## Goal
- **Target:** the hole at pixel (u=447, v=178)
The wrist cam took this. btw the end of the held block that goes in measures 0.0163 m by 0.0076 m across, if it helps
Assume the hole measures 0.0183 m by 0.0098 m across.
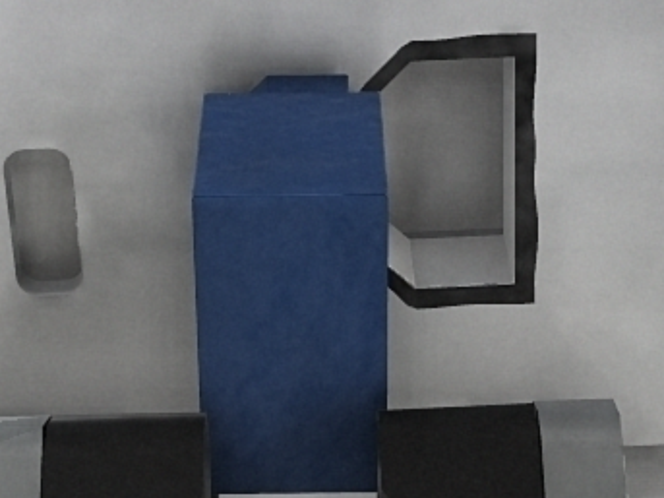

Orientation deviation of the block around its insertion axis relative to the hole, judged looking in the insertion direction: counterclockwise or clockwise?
clockwise
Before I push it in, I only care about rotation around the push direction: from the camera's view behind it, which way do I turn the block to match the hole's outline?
Counterclockwise
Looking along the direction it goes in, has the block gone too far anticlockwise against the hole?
No
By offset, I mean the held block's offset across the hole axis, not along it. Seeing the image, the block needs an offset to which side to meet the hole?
The right
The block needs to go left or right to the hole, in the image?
Right
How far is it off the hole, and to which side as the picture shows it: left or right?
10.9 mm to the left
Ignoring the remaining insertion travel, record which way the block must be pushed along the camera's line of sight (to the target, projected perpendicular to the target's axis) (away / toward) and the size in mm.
Away, 1.5 mm
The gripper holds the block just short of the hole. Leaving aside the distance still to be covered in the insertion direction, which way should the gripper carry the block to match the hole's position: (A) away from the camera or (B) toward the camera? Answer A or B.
A
